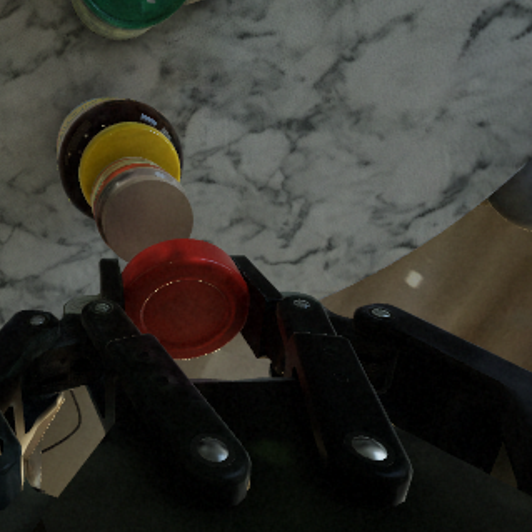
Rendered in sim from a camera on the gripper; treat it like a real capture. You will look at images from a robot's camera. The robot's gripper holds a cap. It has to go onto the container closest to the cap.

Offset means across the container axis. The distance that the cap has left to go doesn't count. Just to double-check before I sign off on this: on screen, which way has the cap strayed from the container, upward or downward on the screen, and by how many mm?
Downward, 12.9 mm

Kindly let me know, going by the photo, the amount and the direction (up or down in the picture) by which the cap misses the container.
Down, 12.9 mm

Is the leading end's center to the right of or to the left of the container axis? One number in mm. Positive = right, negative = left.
+2.7

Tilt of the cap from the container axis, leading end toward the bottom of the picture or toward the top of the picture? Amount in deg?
13° up
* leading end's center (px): (177, 289)
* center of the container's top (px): (149, 224)
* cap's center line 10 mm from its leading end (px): (182, 308)
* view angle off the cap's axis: 39°
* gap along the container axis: 40.0 mm
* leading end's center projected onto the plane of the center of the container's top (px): (153, 251)
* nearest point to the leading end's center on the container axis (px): (172, 256)
